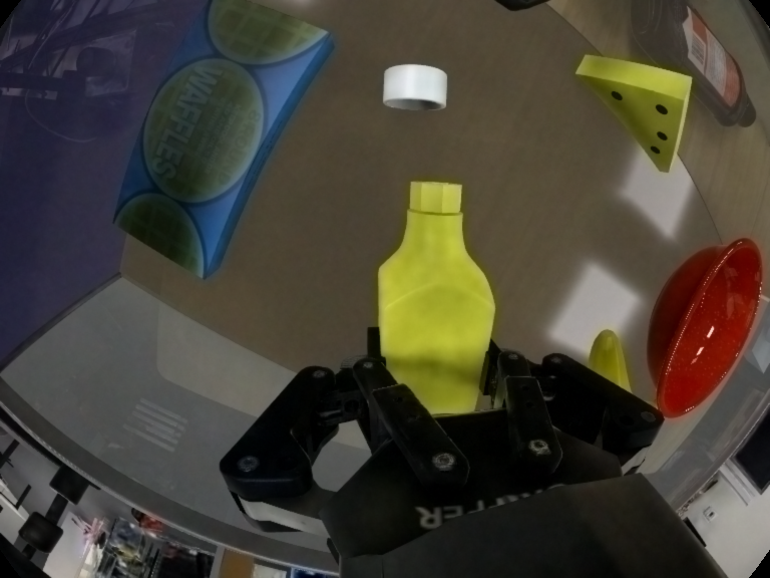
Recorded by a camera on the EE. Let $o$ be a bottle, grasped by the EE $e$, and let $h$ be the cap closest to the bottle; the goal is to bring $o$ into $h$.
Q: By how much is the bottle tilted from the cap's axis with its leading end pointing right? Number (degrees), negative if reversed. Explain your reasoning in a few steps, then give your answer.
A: Leading end at (436, 182)
50 mm back along its center line: (430, 294)
If it were straight, that would be at (428, 293)
The difference has a component of 1.7 px right
At about 2.18 px/mm, that's 1.7 / 2.18 = 0.8 mm
Its back end leans asin(0.8 / 50) = 1° that way, so its leading end points left
Answer: -1
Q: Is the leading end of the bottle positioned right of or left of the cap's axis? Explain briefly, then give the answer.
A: Leading end at (436, 182), cap at (414, 104)
Gap along the axis ≈ 33.6 mm
Pushed straight in, it lands at (440, 104)
Its miss has a component of 25.9 px right
Scale that way ≈ 2.41 px/mm
Offset = 25.9 / 2.41 = 10.7 mm
Answer: right
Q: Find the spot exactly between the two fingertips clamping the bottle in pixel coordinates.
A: (422, 341)
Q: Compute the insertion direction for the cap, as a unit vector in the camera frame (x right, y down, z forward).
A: [0.03, -0.93, -0.37]
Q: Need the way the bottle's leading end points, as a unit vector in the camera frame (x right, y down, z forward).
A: [0.02, -0.93, -0.37]
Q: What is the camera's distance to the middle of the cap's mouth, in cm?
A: 14.3 cm
